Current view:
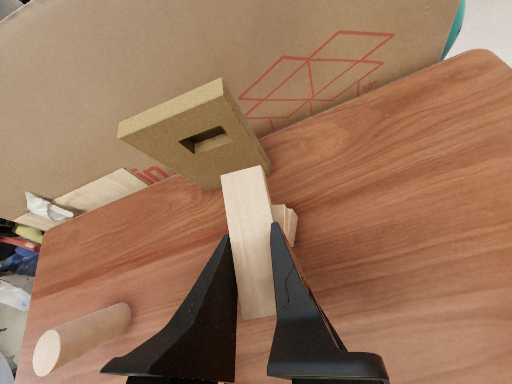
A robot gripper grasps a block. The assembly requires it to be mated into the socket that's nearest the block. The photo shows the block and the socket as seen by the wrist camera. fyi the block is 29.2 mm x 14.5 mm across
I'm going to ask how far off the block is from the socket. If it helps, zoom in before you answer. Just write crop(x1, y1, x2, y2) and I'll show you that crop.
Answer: crop(70, 90, 330, 350)
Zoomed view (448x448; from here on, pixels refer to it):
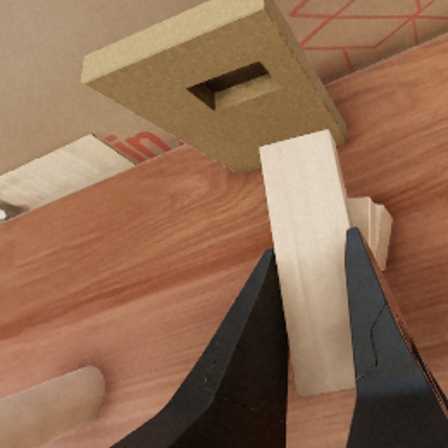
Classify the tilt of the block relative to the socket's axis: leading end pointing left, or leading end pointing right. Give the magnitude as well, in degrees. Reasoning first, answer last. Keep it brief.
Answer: Leading end at x=297, y=143
50 mm back along its center line: x=320, y=265
If it were straight, that would be at x=314, y=266
The difference has a component of 7.5 px right
At about 2.71 px/mm, that's 7.5 / 2.71 = 2.8 mm
Its tail end leans asin(2.8 / 50) = 3° that way, so its leading end points left
=> Left, 3°
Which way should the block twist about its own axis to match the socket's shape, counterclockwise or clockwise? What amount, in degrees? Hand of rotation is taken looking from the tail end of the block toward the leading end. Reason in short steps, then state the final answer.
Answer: Across its leading end, its midline runs from x=264, y=152 to x=331, y=134
Matched to the socket, that would run from x=266, y=153 to x=330, y=133
So it's rolled about 7° clockwise
=> Counterclockwise, 7°
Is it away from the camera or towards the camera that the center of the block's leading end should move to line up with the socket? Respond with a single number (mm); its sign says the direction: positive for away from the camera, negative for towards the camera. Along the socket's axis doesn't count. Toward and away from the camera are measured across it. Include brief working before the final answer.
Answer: Leading end at x=297, y=143, socket at x=235, y=88
Gap along the axis ≈ 28.7 mm
Pushed straight in, it lands at x=290, y=86
Its miss has a component of 1.9 px away from the camera
Scale that way ≈ 1.42 px/mm
Offset = 1.9 / 1.42 = 1.3 mm
=> -1.3
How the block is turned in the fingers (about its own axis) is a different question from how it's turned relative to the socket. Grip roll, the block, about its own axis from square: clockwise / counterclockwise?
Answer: Clockwise
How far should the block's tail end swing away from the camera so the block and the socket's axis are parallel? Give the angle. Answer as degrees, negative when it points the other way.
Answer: -5
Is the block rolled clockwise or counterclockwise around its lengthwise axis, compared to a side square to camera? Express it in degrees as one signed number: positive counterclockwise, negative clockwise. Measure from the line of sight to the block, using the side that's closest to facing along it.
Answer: 11
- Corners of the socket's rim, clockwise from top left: x=185, y=88, x=259, y=60, x=281, y=88, x=214, y=111
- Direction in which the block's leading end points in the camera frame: [-0.19, -0.94, 0.29]
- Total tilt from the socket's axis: 6°
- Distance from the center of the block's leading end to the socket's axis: 24.0 mm
